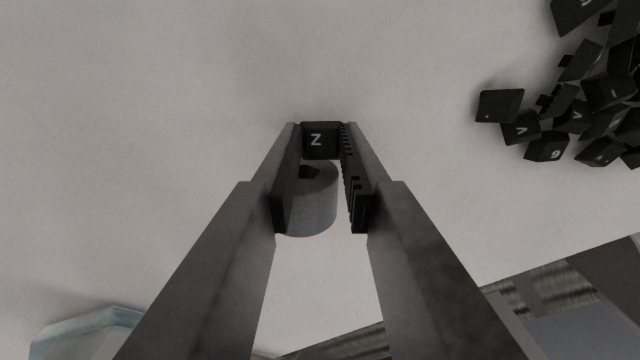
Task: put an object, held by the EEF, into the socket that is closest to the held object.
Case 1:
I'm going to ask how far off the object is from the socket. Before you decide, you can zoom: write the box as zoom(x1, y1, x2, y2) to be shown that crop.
zoom(240, 80, 380, 220)
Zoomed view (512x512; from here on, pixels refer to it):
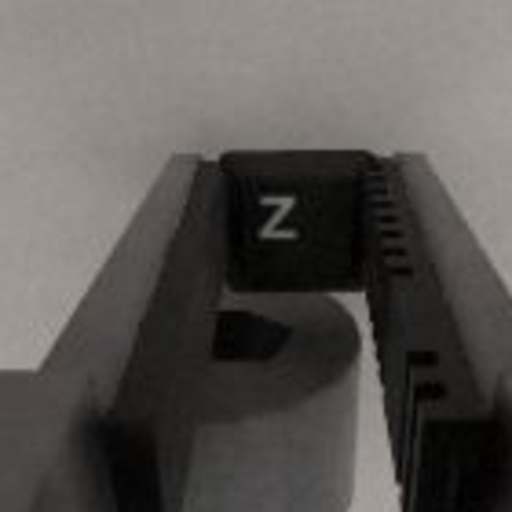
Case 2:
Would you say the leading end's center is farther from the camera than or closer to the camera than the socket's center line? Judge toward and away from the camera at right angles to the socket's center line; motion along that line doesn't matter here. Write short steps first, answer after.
Leading end at (298, 297), socket at (219, 334)
Gap along the axis ≈ 3.0 mm
Pushed straight in, it lands at (298, 318)
Its miss has a component of 13.8 px farther from the camera
Scale that way ≈ 3.93 px/mm
Offset = 13.8 / 3.93 = 3.5 mm
So: farther
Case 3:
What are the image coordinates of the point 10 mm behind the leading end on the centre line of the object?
(297, 223)
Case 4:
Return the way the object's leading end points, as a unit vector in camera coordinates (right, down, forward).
[0.01, 0.84, 0.54]
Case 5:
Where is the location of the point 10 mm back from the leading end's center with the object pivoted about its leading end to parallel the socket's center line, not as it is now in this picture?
(298, 224)
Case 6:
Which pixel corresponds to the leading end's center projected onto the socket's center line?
(217, 313)
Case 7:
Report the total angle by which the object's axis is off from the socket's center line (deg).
0
